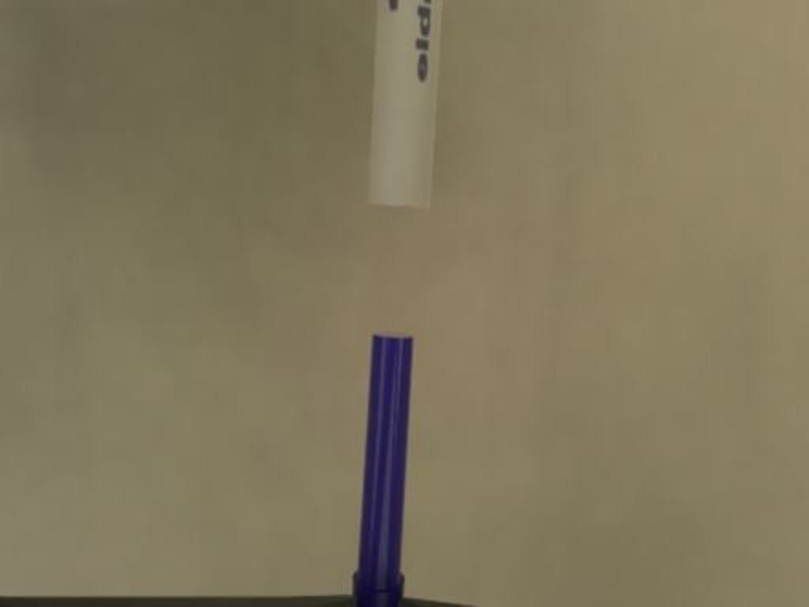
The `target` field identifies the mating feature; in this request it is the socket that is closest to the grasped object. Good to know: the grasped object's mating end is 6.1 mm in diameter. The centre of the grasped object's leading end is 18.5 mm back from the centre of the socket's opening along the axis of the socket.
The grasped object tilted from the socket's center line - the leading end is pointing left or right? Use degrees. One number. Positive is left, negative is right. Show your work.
Leading end at [392, 334]
30 mm back along its center line: [381, 535]
If it were straight, that would be at [382, 526]
The difference has a component of 1.0 px left
At about 6.64 px/mm, that's 1.0 / 6.64 = 0.2 mm
Its tail end leans asin(0.2 / 30) = 0° that way
So: 0
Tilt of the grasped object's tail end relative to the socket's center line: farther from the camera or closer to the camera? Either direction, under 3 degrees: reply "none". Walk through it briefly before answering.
Leading end at [392, 334]
30 mm back along its center line: [381, 535]
If it were straight, that would be at [382, 526]
The difference has a component of 9.9 px closer to the camera
At about 3.58 px/mm, that's 9.9 / 3.58 = 2.8 mm
Its tail end leans asin(2.8 / 30) = 5° that way, so its leading end points farther from the camera
So: Closer
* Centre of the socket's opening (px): [398, 205]
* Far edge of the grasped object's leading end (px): [393, 332]
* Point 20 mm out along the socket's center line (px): [391, 350]
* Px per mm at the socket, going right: 7.4
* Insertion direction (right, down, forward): [0.06, -0.99, -0.16]
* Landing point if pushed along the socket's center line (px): [399, 205]
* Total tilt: 5 degrees
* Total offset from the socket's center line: 3.5 mm
